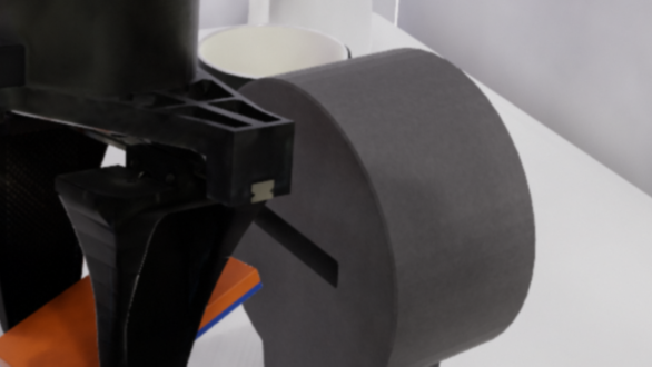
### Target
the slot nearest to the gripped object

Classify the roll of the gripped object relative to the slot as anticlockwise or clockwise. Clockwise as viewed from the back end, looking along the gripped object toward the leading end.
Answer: Anticlockwise
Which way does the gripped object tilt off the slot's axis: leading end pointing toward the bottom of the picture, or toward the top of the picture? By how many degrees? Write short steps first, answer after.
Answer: Leading end at [210, 253]
50 mm back along its center line: [86, 345]
If it were straight, that would be at [64, 298]
The difference has a component of 52.3 px toward the bottom of the picture
At about 3.35 px/mm, that's 52.3 / 3.35 = 15.6 mm
Its back end leans asin(15.6 / 50) = 18° that way, so its leading end points toward the top of the picture
Final answer: 18° up
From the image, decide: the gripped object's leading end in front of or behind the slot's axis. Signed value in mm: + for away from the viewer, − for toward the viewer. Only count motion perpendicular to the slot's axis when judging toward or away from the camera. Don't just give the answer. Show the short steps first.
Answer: Leading end at [210, 253], slot at [293, 240]
Gap along the axis ≈ 34.0 mm
Pushed straight in, it lands at [298, 226]
Its miss has a component of 9.0 px toward the viewer
Scale that way ≈ 1.45 px/mm
Offset = 9.0 / 1.45 = 6.2 mm
Final answer: -6.2
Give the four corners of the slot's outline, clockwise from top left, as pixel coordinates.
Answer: [253, 196], [338, 262], [337, 289], [252, 221]
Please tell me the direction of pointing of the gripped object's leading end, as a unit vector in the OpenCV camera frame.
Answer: [0.68, -0.52, 0.52]
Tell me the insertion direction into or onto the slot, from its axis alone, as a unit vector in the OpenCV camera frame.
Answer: [0.81, -0.23, 0.55]
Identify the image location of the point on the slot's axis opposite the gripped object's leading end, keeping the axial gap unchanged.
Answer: [206, 268]
